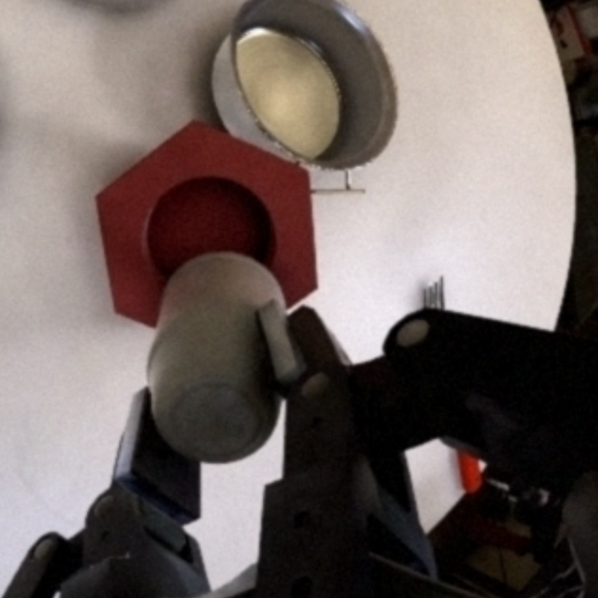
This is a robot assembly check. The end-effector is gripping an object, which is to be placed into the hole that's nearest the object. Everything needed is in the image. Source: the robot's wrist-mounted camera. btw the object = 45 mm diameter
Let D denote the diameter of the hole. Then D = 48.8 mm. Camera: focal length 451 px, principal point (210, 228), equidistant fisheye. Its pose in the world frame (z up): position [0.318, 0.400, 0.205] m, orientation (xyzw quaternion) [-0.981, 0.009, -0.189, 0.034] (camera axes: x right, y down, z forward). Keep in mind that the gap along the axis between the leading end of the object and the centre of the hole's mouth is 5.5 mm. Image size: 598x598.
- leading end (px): (222, 311)
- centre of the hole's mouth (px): (209, 244)
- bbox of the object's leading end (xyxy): [161, 251, 284, 366]
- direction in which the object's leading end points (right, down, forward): [0.05, -0.16, 0.99]
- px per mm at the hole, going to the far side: 2.7
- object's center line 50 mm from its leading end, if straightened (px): (230, 378)
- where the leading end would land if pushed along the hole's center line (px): (222, 306)

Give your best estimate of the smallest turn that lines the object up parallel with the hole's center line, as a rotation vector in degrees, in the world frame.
[1, 4, 1]

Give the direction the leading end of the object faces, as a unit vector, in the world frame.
[0.41, 0.23, -0.88]

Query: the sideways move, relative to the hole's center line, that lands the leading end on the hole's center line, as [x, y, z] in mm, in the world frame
[-6.0, 23.2, 3.9]

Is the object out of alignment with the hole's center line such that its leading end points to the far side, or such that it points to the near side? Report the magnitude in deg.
far side, 1.2°

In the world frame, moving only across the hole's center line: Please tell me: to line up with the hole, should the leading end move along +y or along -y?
+y

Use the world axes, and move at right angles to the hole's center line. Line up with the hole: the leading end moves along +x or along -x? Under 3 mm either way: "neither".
-x

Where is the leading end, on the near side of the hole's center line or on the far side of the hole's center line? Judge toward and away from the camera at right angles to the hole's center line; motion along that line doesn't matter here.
far side

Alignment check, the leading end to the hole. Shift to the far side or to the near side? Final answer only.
near side

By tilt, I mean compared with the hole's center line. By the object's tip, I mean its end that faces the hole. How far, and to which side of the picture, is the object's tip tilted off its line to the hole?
3.5° to the right

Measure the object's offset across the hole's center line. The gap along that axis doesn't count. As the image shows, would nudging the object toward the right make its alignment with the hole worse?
Yes

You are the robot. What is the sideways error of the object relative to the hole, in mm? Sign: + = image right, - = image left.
+2.7 mm
